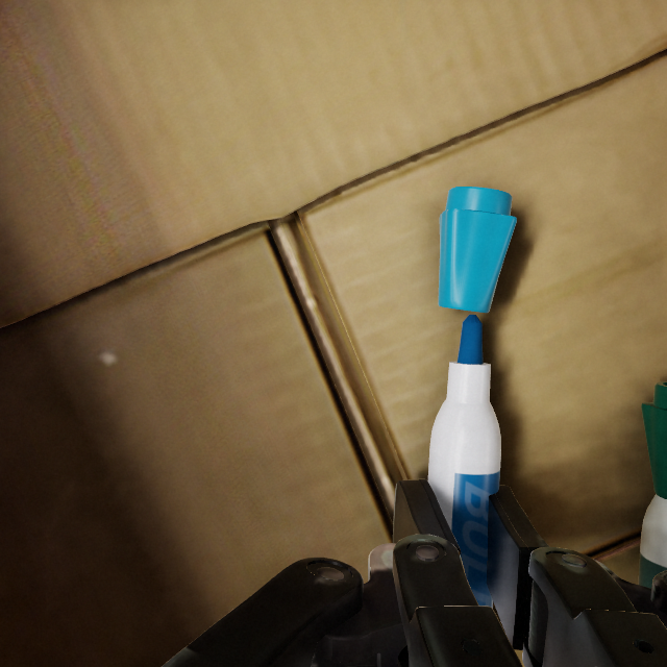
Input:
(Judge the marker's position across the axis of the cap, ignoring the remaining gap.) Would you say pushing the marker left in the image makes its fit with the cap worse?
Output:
No

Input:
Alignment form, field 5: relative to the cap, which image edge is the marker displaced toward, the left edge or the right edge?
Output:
Right edge

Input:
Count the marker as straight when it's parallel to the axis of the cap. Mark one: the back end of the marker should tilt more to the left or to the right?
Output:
left

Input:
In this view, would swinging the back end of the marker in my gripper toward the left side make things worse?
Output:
No

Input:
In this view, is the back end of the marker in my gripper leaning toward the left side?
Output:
No
